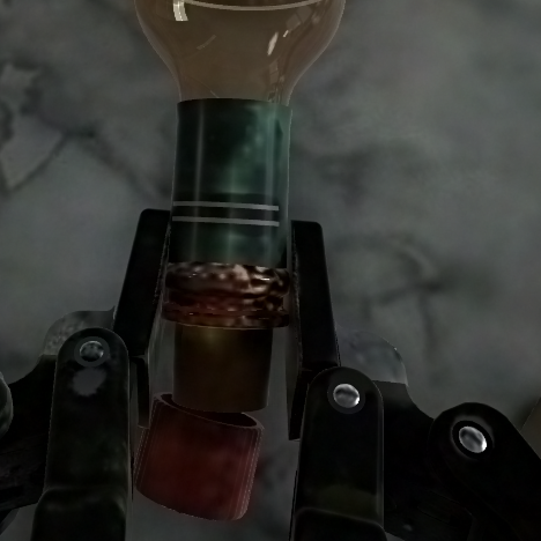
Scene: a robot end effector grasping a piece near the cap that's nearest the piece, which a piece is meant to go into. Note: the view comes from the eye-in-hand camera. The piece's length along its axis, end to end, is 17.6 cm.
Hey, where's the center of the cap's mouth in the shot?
(208, 410)

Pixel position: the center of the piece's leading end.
(219, 402)

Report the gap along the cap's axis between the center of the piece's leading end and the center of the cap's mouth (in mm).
2.7 mm

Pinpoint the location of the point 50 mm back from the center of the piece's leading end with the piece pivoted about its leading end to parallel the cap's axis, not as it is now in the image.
(278, 156)

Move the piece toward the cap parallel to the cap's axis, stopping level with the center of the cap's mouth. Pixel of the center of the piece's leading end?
(216, 417)

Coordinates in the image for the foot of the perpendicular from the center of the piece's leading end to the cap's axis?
(211, 395)

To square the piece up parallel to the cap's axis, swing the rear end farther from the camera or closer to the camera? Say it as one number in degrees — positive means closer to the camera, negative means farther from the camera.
-3

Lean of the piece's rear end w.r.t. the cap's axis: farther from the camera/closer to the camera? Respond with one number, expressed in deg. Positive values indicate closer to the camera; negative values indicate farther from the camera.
3

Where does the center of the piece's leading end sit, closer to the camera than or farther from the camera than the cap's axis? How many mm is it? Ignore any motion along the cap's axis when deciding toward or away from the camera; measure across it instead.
Closer, 4.7 mm

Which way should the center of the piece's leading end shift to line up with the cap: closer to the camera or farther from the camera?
Farther

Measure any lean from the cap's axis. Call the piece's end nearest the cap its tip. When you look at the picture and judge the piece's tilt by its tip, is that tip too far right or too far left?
The tip is too far right.

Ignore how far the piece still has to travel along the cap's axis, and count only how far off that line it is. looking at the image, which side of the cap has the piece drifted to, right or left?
right
